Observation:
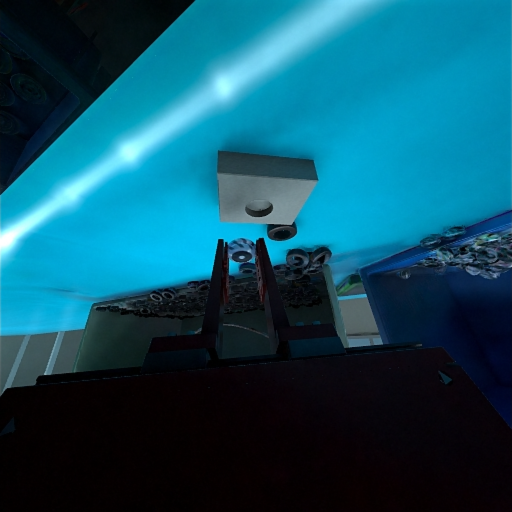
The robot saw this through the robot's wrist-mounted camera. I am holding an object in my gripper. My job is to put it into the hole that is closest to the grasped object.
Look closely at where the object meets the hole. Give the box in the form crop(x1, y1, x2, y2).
crop(190, 180, 310, 300)
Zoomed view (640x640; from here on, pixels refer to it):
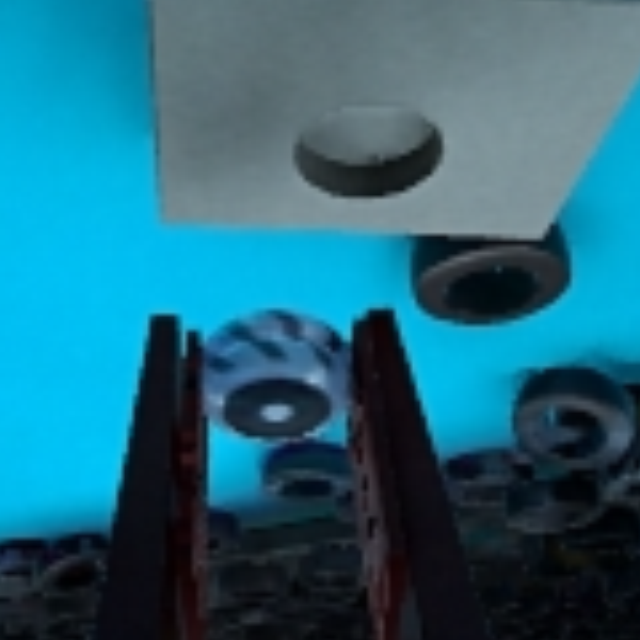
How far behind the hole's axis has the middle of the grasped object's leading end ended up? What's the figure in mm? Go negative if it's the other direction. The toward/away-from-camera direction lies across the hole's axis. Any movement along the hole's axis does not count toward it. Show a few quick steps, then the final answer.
Leading end at (273, 346), hole at (368, 154)
Gap along the axis ≈ 31.4 mm
Pushed straight in, it lands at (269, 171)
Its miss has a component of 12.0 px away from the viewer
Scale that way ≈ 3.86 px/mm
Offset = 12.0 / 3.86 = 3.1 mm
Answer: 3.1
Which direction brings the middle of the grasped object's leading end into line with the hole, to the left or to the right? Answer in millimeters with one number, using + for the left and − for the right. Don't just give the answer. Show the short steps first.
Leading end at (273, 346), hole at (368, 154)
Gap along the axis ≈ 31.4 mm
Pushed straight in, it lands at (269, 171)
Its miss has a component of 100.7 px to the left
Scale that way ≈ 6.24 px/mm
Offset = 100.7 / 6.24 = 16.1 mm
Answer: -16.1
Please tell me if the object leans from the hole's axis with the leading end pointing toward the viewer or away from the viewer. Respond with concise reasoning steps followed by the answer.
Leading end at (273, 346)
10 mm back along its center line: (276, 401)
If it were straight, that would be at (275, 408)
The difference has a component of 5.5 px toward the viewer
At about 2.72 px/mm, that's 5.5 / 2.72 = 2.0 mm
Its tail end leans asin(2.0 / 10) = 12° that way, so its leading end points away from the viewer
Answer: away
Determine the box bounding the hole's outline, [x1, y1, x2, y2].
[293, 104, 443, 198]
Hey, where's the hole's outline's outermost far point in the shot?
(367, 198)
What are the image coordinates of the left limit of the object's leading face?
(207, 351)
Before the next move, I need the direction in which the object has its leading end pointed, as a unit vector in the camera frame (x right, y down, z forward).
[-0.08, -0.82, 0.56]
